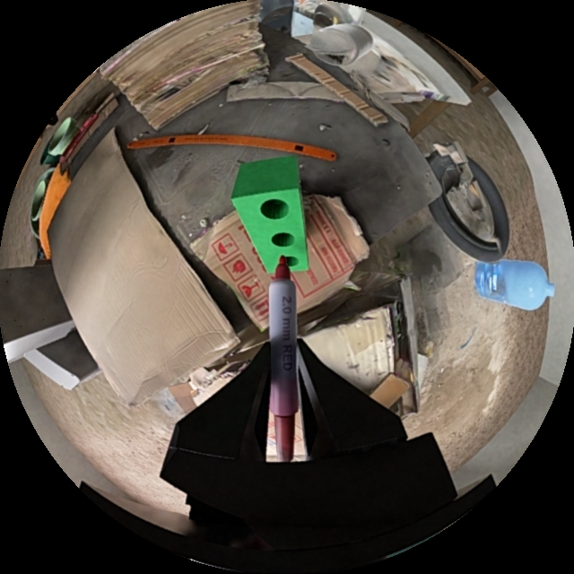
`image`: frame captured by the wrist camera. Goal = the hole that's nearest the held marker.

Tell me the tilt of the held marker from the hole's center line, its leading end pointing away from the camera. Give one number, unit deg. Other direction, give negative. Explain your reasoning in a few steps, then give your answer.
If it were straight, the held marker would be seen about 57° from end-on
It's seen about 73° from end-on
Its back end leans 73 - 57 = 16° away from the camera, so its leading end points towards the camera
Answer: -16
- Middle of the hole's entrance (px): (283, 240)
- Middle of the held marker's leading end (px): (282, 254)
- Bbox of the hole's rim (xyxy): [271, 232, 295, 246]
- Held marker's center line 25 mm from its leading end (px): (282, 295)
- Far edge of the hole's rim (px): (283, 246)
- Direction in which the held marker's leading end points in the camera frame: [-0.01, -0.99, 0.14]
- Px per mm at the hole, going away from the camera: 0.9
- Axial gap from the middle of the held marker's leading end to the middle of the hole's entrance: 10.0 mm
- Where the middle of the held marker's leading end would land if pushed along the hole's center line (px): (282, 241)
